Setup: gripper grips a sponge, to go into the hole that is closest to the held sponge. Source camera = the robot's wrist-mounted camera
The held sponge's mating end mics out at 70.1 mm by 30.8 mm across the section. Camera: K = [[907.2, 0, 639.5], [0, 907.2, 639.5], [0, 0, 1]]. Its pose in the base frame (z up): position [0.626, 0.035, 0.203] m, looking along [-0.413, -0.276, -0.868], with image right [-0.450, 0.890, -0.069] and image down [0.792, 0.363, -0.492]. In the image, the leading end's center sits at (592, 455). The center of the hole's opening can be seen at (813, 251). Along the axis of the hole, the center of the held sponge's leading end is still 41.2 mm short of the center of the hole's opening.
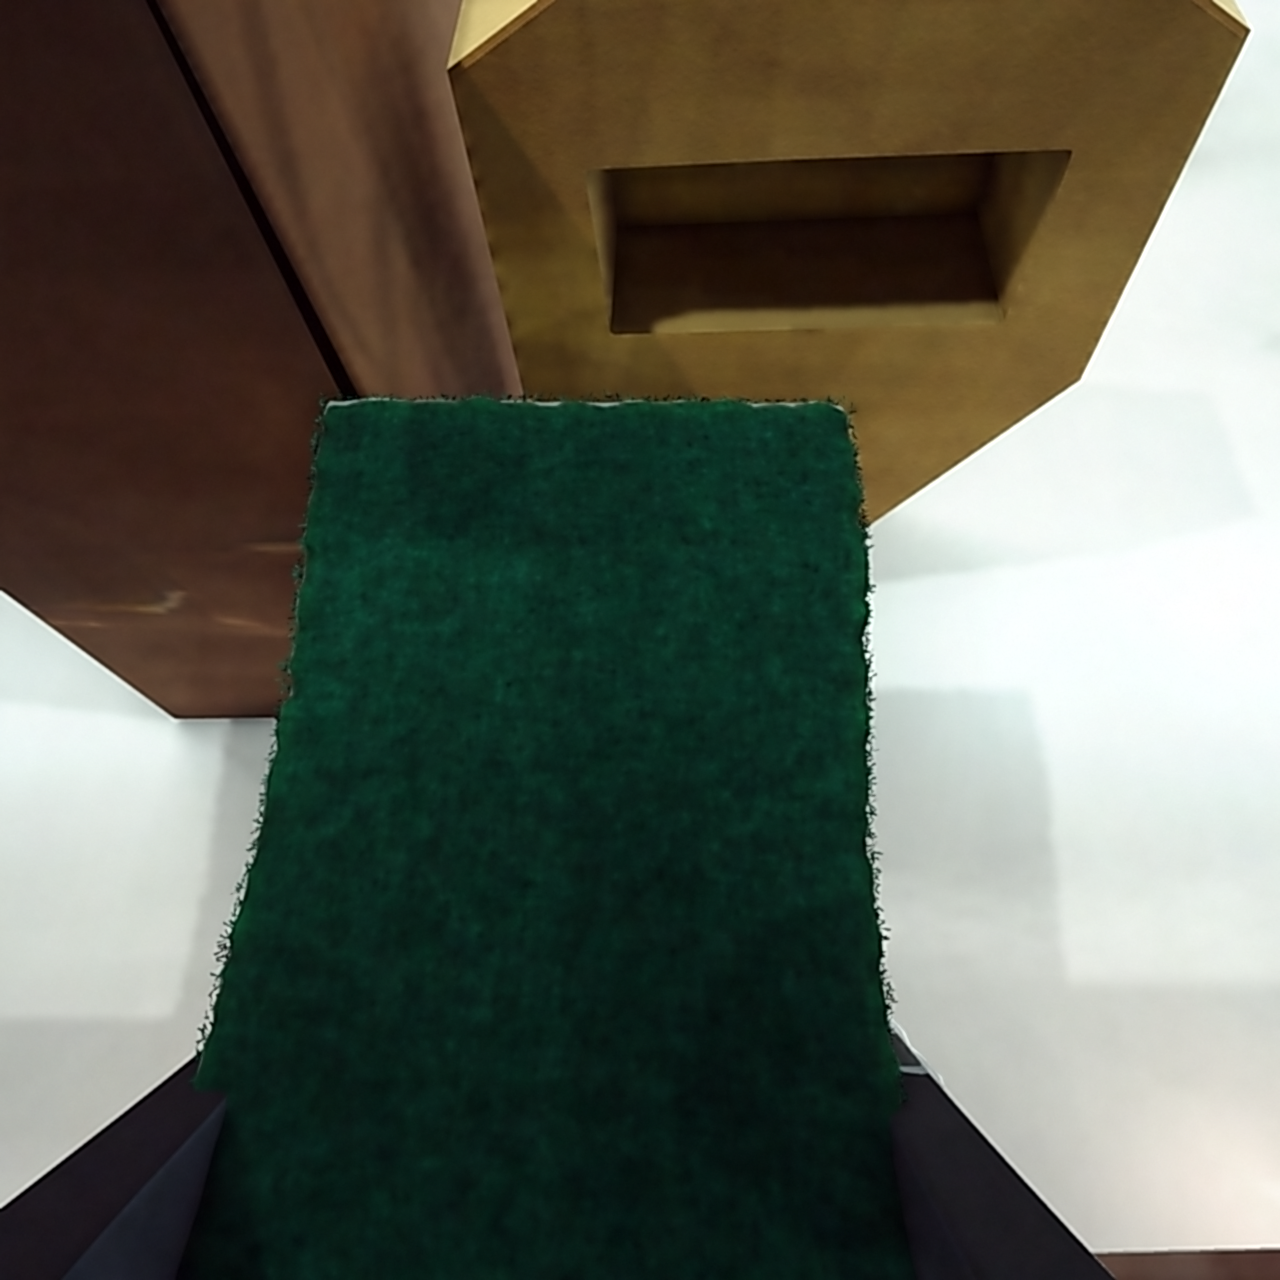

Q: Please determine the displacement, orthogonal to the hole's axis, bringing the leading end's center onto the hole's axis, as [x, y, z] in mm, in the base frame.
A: [-14.6, 30.8, 0.7]

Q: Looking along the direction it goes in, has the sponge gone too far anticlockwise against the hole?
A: No

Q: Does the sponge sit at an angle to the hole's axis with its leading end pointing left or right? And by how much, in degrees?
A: 0 degrees

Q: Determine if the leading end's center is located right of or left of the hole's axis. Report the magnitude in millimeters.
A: 34.1 mm left

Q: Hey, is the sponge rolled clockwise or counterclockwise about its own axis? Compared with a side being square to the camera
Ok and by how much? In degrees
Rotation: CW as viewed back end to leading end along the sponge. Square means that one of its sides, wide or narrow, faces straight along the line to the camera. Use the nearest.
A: 6 degrees counterclockwise

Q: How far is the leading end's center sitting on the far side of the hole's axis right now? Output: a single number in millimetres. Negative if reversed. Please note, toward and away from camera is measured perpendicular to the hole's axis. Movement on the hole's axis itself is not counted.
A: 0.3

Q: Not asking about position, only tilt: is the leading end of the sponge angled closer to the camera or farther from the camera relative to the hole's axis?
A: closer

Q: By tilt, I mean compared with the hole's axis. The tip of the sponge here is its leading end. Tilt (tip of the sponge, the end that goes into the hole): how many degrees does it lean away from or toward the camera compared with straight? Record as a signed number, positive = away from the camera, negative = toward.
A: -5°

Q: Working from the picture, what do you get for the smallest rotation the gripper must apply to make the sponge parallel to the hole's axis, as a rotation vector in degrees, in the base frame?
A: [2, -4, 0]
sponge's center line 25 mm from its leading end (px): (583, 612)
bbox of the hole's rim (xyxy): [585, 147, 1073, 334]
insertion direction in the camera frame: [0.03, -0.87, 0.49]
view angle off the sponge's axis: 54 degrees
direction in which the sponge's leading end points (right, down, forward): [0.02, -0.91, 0.41]
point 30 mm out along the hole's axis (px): (827, 387)
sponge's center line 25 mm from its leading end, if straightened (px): (582, 604)
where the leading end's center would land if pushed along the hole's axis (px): (605, 264)
